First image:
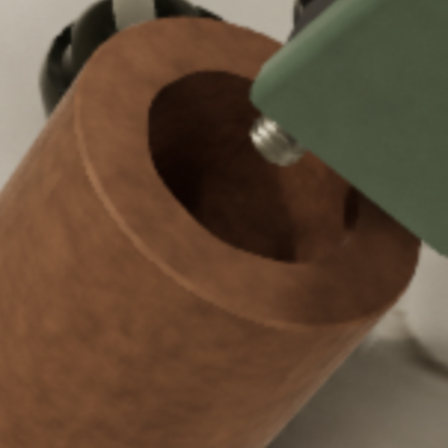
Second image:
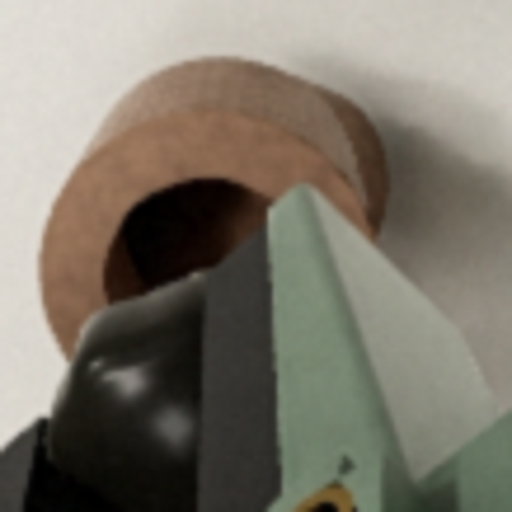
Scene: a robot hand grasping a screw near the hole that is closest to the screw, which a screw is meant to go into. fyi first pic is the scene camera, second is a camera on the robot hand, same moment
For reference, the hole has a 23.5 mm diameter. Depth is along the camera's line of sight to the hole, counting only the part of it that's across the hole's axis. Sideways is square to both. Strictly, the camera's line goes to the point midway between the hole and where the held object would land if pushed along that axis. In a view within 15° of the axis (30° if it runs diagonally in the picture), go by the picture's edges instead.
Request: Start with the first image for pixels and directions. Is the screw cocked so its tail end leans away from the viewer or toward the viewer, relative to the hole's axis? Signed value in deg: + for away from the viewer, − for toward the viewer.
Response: -4.7

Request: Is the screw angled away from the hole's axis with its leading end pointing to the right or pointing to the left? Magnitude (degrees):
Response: Left, 6.8 degrees

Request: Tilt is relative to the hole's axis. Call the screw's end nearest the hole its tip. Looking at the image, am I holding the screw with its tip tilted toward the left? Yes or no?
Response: Yes
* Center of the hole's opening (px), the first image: (253, 164)
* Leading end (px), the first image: (276, 140)
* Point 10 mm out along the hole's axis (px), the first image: (302, 101)
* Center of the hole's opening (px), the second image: (208, 280)
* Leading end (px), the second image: (208, 292)
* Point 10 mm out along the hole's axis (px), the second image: (203, 308)
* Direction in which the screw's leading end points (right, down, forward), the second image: [0.07, -0.34, 0.94]
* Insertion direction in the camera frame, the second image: [0.07, -0.20, 0.98]
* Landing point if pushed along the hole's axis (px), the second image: (210, 281)
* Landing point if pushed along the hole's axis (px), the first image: (256, 165)
